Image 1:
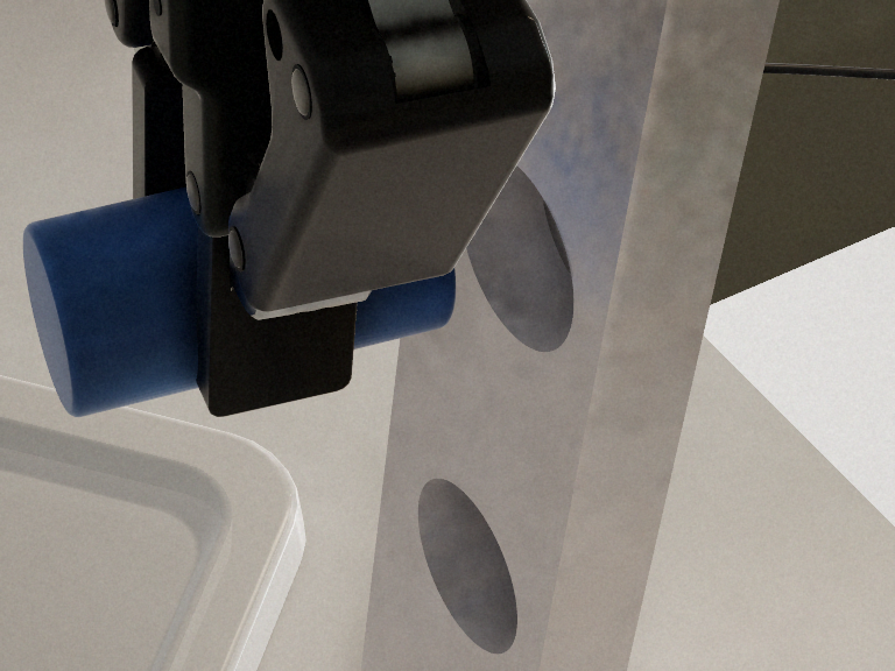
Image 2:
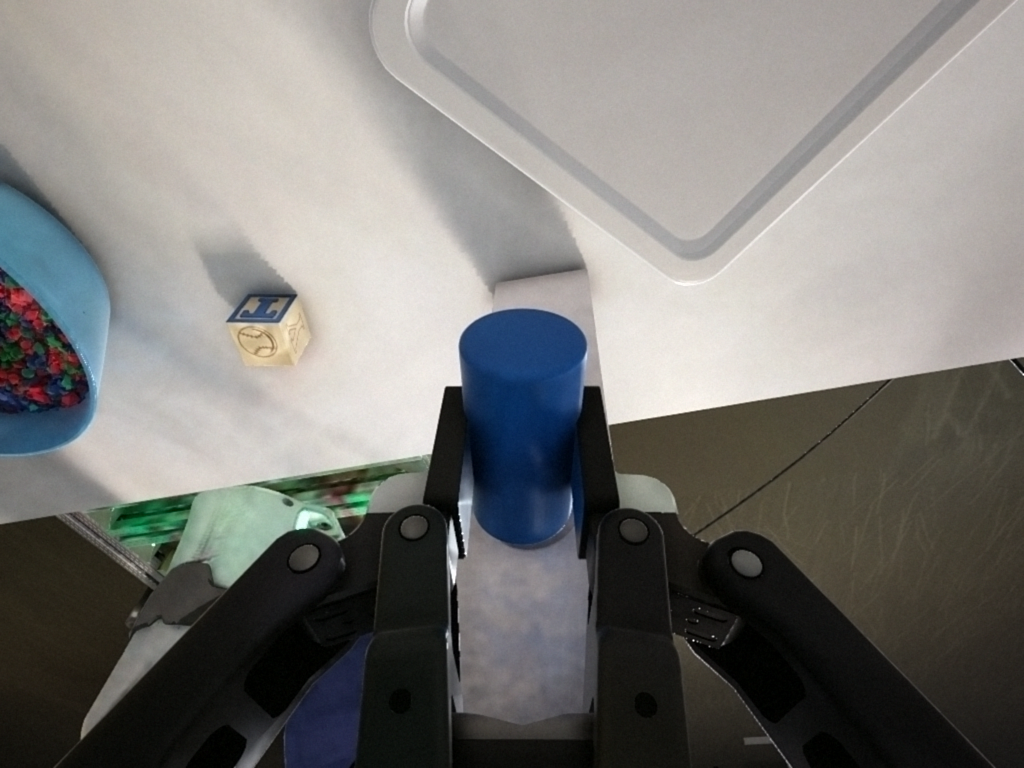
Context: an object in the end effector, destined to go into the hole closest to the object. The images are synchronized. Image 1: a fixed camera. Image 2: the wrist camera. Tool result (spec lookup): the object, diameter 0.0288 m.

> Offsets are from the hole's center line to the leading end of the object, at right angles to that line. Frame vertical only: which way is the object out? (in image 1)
Toward the top

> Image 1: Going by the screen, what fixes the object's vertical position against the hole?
Bring it lower

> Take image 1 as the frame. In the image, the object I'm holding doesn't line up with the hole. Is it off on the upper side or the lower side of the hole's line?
upper

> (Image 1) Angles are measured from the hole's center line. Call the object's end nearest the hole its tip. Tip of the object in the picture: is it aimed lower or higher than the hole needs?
lower

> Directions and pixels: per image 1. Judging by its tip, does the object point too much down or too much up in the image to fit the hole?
down

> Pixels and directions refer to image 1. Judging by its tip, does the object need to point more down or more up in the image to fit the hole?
up

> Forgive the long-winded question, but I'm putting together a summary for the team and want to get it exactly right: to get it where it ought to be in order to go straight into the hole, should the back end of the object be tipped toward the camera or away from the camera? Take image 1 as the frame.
Toward

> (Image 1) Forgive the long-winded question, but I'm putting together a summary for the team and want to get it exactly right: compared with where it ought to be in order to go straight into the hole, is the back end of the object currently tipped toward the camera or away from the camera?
Away

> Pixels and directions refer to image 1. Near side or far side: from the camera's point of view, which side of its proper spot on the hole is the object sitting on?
Near side

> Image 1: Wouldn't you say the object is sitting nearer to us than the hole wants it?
Yes

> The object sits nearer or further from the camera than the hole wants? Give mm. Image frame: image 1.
Nearer, 9 mm.
